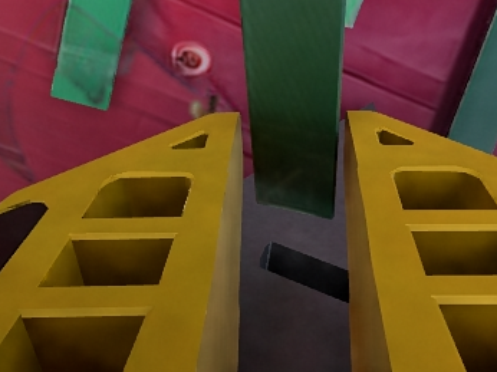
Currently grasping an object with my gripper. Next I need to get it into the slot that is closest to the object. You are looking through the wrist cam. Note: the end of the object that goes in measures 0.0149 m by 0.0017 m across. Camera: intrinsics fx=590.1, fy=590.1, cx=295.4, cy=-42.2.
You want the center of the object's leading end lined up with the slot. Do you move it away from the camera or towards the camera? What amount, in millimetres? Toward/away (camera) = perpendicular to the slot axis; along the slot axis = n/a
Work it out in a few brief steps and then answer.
Leading end at [294, 209], slot at [309, 271]
Gap along the axis ≈ 23.2 mm
Pushed straight in, it lands at [277, 302]
Its miss has a component of 38.3 px towards the camera
Scale that way ≈ 4.62 px/mm
Offset = 38.3 / 4.62 = 8.3 mm
Answer: 8.3 mm away
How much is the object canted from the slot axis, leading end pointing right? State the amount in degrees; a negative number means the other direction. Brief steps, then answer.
Leading end at [294, 209]
30 mm back along its center line: [286, 75]
If it were straight, that would be at [321, 62]
The difference has a component of 30.3 px left
At about 6.72 px/mm, that's 30.3 / 6.72 = 4.5 mm
Its rear end leans asin(4.5 / 30) = 9° that way, so its leading end points right
Answer: 9
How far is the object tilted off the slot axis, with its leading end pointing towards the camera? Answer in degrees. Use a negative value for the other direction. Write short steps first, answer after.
Leading end at [294, 209]
30 mm back along its center line: [286, 75]
If it were straight, that would be at [321, 62]
The difference has a component of 16.5 px towards the camera
At about 3.74 px/mm, that's 16.5 / 3.74 = 4.4 mm
Its rear end leans asin(4.4 / 30) = 8° that way, so its leading end points away from the camera
Answer: -8
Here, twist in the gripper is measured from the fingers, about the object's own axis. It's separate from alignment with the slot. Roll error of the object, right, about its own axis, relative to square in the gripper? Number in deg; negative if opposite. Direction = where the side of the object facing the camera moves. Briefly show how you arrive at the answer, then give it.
Across its leading end, its midline runs from [256, 199] to [333, 221]
Square in the fingers, that would run from [253, 211] to [335, 208]
So it's rolled about 20° left
Answer: -20
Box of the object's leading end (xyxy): [255, 195, 335, 225]
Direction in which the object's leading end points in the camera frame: [0.04, 0.87, 0.50]
